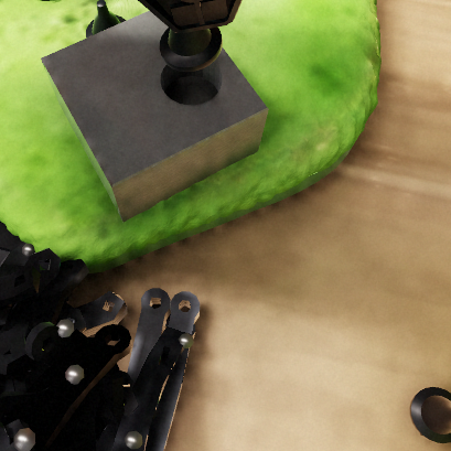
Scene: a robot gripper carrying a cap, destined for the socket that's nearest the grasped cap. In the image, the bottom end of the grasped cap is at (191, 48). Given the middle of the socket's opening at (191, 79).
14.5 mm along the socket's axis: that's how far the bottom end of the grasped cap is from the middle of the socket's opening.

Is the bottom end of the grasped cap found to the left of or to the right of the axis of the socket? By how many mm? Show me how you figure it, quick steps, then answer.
Lower end at (191, 48), socket at (191, 79)
Gap along the axis ≈ 14.5 mm
Pushed straight in, it lands at (191, 83)
Its miss has a component of 0.5 px to the right
Scale that way ≈ 3.58 px/mm
Offset = 0.5 / 3.58 = 0.1 mm
Answer: 0.1 mm right
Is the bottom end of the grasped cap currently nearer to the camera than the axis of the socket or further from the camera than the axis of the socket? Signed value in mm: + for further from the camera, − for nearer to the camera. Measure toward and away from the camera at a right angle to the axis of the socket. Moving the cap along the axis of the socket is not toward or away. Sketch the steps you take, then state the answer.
Lower end at (191, 48), socket at (191, 79)
Gap along the axis ≈ 14.5 mm
Pushed straight in, it lands at (191, 83)
Its miss has a component of 4.5 px nearer to the camera
Scale that way ≈ 2.96 px/mm
Offset = 4.5 / 2.96 = 1.5 mm
Answer: -1.5
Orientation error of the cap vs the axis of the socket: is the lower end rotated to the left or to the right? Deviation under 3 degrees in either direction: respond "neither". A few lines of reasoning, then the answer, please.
Lower end at (191, 48)
10 mm back along its center line: (185, 20)
If it were straight, that would be at (192, 20)
The difference has a component of 6.9 px to the left
At about 4.25 px/mm, that's 6.9 / 4.25 = 1.6 mm
Its upper end leans asin(1.6 / 10) = 9° that way, so its lower end points to the right
Answer: Right
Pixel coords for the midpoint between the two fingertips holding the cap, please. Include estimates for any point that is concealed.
(196, 11)
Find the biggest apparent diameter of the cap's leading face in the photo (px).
63
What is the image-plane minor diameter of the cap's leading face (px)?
48
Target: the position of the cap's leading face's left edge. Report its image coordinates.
(161, 52)
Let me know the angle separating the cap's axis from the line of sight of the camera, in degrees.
41
